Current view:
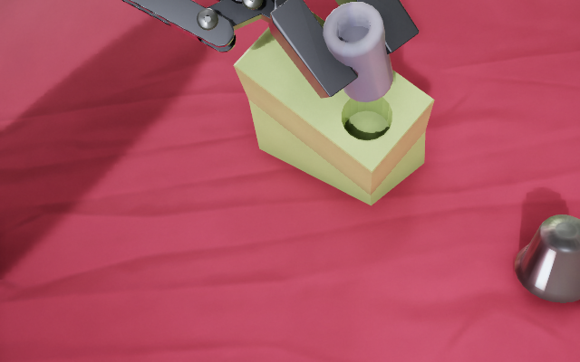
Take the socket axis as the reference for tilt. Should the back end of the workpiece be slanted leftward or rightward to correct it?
It should be slanted rightward.
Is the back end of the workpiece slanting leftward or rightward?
It slants leftward.
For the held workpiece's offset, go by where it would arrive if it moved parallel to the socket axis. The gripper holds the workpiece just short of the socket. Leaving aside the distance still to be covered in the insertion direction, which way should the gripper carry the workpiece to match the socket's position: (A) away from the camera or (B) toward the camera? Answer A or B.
B
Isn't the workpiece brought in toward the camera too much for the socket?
No
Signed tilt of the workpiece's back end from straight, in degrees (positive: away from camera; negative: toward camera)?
+2°
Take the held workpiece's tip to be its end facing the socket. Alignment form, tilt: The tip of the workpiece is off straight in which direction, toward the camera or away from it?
The tip is off straight by 2° toward the camera.
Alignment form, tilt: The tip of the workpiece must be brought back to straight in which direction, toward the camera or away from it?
The tip must be brought back 2° away from the camera.
